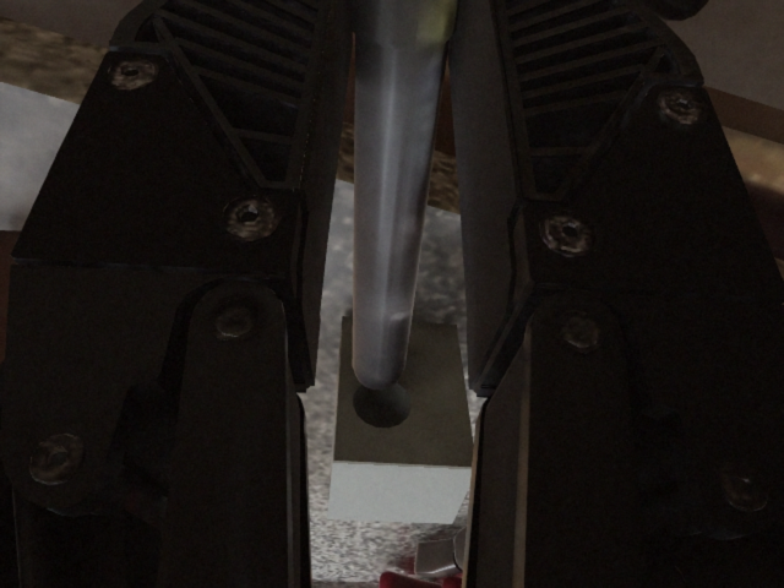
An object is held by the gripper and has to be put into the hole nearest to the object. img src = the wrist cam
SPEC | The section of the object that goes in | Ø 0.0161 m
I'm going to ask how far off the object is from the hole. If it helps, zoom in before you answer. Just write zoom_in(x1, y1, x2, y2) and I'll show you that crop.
zoom_in(200, 180, 490, 470)
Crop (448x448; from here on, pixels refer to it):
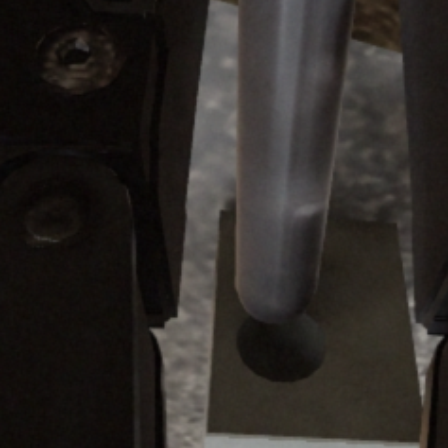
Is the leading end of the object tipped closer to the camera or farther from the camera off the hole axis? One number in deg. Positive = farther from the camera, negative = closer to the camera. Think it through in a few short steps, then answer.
If it were straight, the object would be seen about 39° from end-on
It's seen about 38° from end-on
Its rear end leans 39 - 38 = 1° closer to the camera, so its leading end points farther from the camera
Final answer: 1
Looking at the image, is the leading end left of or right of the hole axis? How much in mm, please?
left, 2.9 mm
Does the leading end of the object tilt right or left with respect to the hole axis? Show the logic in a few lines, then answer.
Leading end at (275, 295)
50 mm back along its center line: (290, 97)
If it were straight, that would be at (310, 95)
The difference has a component of 19.8 px left
At about 6.4 px/mm, that's 19.8 / 6.4 = 3.1 mm
Its rear end leans asin(3.1 / 50) = 4° that way, so its leading end points right
Final answer: right
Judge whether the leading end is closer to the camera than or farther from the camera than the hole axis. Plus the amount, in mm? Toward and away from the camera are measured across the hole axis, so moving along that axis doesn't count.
farther, 6.2 mm
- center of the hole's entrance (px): (281, 343)
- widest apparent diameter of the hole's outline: 92 px
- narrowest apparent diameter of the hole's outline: 75 px
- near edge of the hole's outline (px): (274, 382)
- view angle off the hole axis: 36°
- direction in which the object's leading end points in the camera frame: [-0.06, 0.71, 0.70]
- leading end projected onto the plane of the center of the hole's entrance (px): (272, 315)
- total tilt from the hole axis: 4°
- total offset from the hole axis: 6.8 mm
